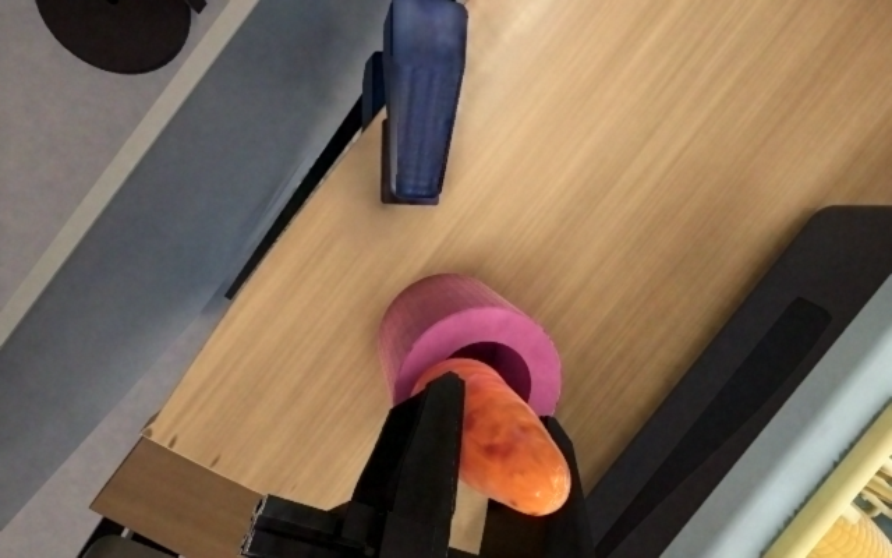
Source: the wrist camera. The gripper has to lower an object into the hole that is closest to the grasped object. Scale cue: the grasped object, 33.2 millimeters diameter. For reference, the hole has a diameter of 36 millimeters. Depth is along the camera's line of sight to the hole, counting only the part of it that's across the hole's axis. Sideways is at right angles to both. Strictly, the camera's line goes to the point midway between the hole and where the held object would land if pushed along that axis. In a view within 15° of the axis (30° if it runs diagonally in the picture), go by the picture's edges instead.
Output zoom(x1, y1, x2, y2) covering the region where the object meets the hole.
zoom(240, 168, 630, 558)
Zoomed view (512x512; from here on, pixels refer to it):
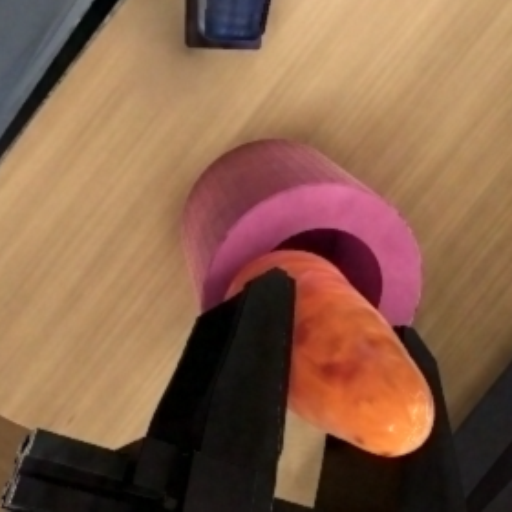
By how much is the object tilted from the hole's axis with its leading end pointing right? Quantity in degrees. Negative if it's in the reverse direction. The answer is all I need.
-10
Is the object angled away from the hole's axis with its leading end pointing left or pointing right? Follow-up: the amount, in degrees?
10 degrees left
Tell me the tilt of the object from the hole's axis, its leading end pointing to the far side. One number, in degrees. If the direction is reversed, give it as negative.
5
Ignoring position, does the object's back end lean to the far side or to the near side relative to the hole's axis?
near side
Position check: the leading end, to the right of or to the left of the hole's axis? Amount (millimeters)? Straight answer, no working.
10 mm left
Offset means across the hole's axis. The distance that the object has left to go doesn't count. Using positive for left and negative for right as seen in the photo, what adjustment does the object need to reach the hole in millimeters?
-10 mm
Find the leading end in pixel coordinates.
(280, 311)
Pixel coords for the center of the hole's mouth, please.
(317, 294)
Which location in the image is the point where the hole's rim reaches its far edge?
(347, 345)
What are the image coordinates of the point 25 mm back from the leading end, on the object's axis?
(323, 349)
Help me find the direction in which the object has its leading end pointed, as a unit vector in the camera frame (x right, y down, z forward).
[-0.35, -0.06, 0.94]
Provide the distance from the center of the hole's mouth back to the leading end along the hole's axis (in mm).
3
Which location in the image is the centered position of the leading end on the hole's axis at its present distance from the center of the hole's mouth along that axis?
(320, 299)
